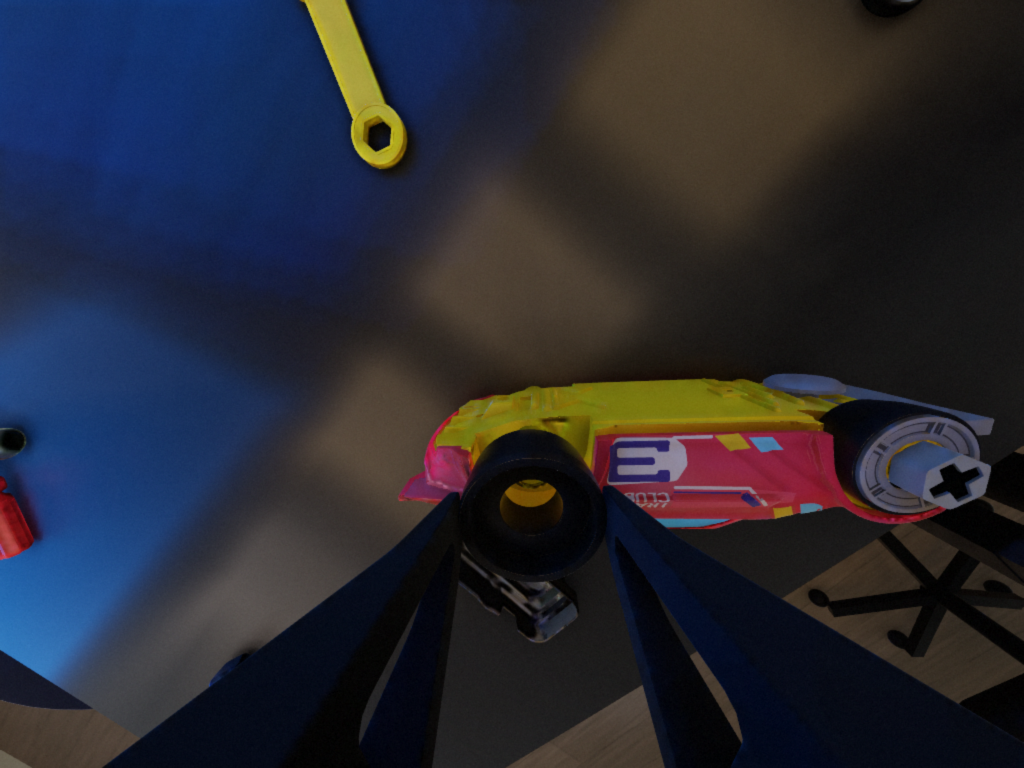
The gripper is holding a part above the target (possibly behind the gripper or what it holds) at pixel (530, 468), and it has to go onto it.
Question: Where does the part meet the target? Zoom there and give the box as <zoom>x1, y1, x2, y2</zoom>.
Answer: <zoom>460, 380, 640, 560</zoom>
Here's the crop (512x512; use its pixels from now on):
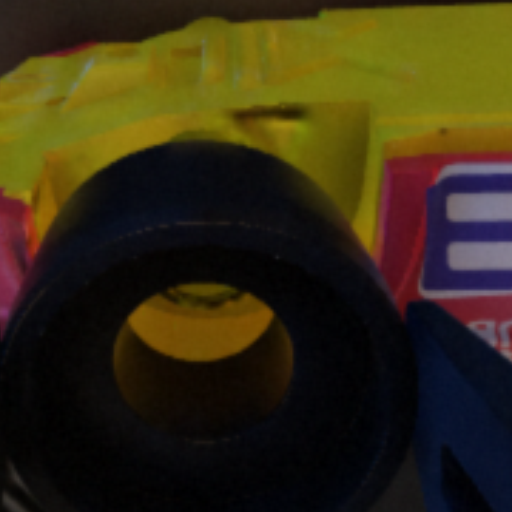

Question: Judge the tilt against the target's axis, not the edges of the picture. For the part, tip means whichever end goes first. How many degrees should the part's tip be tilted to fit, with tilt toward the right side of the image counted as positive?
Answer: 3°

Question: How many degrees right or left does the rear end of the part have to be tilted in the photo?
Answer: 3° left.
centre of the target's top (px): x=201, y=250
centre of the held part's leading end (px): x=198, y=290
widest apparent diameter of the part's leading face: 330 px
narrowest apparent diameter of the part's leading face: 290 px
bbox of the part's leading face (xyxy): [35, 138, 364, 429]
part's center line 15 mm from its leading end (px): x=202, y=362
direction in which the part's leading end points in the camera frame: [0.02, -0.26, 0.97]
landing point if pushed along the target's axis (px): x=200, y=251
